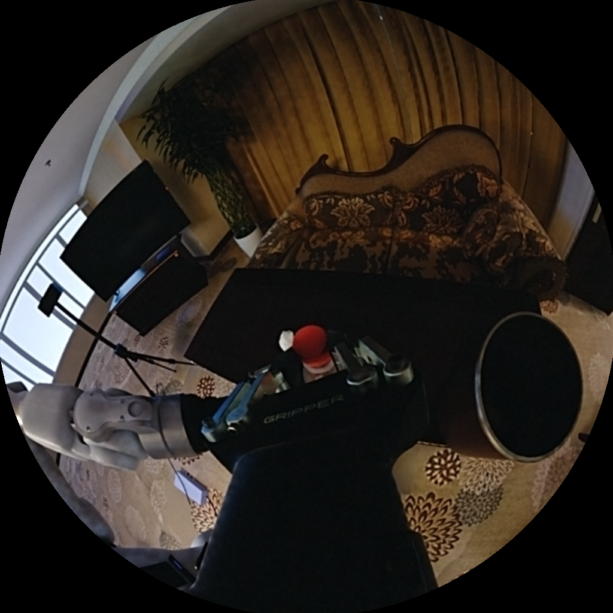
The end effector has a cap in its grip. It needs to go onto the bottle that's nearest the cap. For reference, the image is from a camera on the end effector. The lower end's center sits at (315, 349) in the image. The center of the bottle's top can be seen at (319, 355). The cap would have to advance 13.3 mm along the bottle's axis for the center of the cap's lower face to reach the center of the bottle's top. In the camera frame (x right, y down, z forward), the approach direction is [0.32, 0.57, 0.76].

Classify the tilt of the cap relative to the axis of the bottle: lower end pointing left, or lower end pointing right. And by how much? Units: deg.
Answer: left, 2 deg

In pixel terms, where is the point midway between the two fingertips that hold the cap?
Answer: (312, 340)

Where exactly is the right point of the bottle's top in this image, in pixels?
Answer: (336, 353)

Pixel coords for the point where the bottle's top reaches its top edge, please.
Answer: (318, 339)

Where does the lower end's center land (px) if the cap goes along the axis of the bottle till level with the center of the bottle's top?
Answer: (319, 355)
